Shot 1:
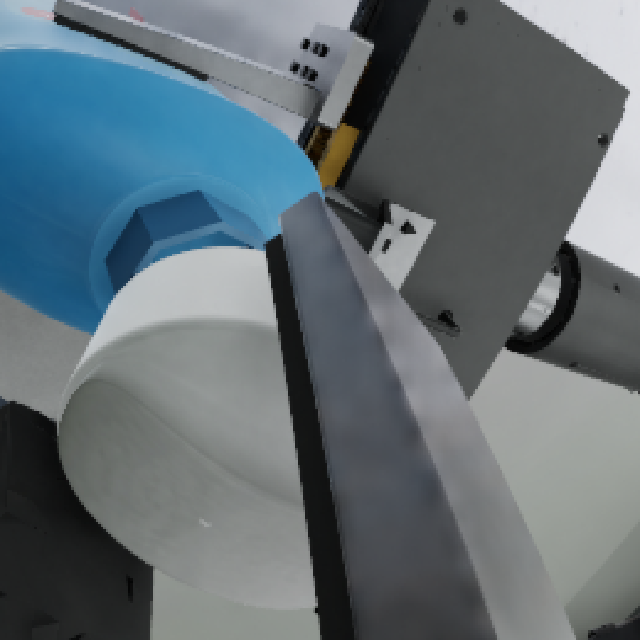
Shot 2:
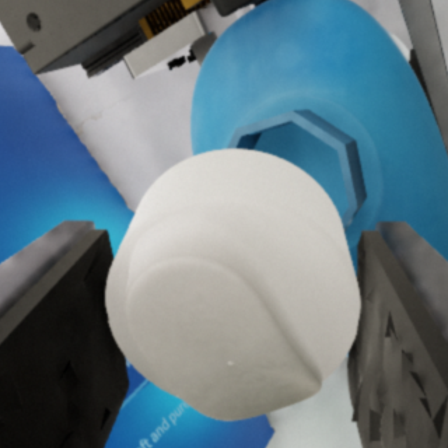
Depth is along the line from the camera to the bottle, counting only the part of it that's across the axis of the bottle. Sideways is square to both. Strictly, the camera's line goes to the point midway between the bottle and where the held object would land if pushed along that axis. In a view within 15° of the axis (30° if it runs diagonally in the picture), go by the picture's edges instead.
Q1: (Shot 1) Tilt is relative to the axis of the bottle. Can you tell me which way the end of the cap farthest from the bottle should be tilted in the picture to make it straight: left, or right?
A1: Right
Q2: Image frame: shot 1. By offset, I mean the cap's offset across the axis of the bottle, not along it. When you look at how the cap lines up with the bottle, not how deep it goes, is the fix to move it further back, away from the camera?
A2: Yes
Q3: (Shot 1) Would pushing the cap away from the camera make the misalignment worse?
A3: No
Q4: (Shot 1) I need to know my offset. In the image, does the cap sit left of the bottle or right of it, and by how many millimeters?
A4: Left of it, 1.1 mm
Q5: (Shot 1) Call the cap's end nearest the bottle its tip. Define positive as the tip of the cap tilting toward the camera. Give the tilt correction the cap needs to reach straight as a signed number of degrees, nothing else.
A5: 10
